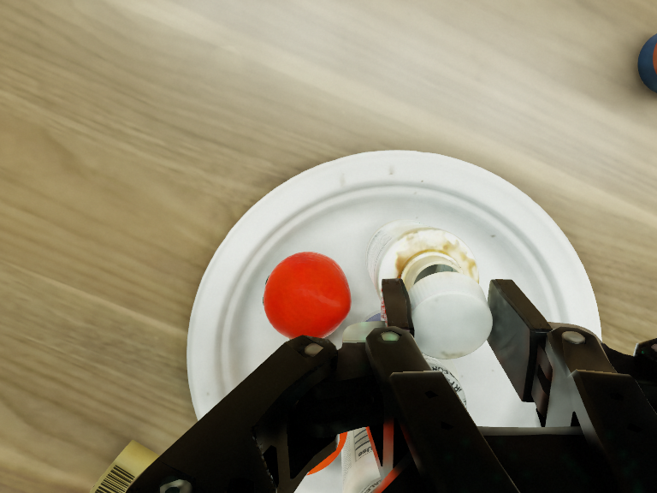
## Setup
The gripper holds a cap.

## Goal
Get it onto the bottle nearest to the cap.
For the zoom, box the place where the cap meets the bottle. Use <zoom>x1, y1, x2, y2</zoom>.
<zoom>380, 220, 540, 380</zoom>
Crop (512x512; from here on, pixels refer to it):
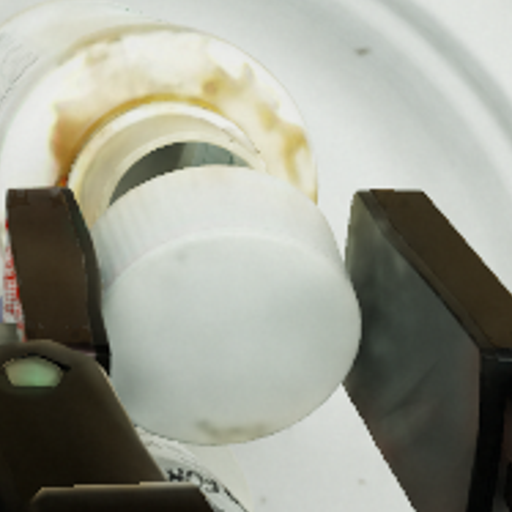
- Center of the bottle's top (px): x=189, y=223
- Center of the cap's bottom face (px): x=204, y=275
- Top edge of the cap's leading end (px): x=218, y=162
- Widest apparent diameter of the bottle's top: 187 px
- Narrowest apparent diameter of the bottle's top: 181 px
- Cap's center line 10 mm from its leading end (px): x=223, y=336
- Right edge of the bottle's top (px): x=283, y=223
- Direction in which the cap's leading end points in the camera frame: [0.01, -0.49, 0.87]
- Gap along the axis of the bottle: 2.08 cm
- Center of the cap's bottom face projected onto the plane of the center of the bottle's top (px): x=165, y=233
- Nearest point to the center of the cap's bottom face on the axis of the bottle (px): x=231, y=264
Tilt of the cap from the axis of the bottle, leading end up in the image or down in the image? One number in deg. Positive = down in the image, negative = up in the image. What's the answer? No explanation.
-22
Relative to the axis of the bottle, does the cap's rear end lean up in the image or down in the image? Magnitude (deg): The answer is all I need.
Down, 22 deg
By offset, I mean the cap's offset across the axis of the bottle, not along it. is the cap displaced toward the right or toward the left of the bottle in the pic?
toward the left
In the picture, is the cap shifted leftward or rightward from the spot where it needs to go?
It's shifted leftward.
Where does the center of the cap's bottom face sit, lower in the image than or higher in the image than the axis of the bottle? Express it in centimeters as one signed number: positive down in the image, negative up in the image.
0.12
